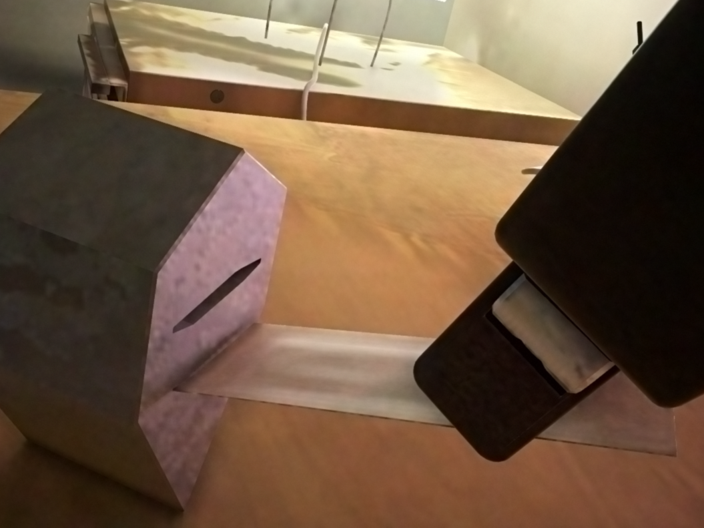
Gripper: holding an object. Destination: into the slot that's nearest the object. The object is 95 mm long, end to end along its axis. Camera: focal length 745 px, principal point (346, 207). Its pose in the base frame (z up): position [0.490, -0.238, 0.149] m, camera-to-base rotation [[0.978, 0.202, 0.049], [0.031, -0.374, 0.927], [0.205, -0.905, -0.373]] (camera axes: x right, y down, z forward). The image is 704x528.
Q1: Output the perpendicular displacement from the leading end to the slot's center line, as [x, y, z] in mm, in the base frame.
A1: [-0.2, -0.5, 16.4]
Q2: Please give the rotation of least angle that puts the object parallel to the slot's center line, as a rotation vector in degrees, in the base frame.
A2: [6, 17, 2]
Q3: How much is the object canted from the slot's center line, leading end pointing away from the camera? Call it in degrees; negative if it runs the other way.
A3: 11.8
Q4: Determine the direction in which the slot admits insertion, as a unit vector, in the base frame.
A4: [-0.95, 0.31, 0.00]
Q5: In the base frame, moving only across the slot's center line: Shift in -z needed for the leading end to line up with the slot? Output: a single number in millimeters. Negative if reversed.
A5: -16
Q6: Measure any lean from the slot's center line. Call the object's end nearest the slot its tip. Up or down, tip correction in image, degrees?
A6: Up 13.9°
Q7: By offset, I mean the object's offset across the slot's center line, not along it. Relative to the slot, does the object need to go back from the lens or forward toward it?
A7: Forward toward the lens, 10 mm.
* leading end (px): (217, 354)
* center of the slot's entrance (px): (221, 292)
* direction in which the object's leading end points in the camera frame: [-0.93, -0.02, 0.37]
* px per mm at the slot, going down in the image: 4.6
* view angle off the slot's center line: 69.2°
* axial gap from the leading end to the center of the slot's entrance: 1 mm
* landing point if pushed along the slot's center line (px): (212, 352)
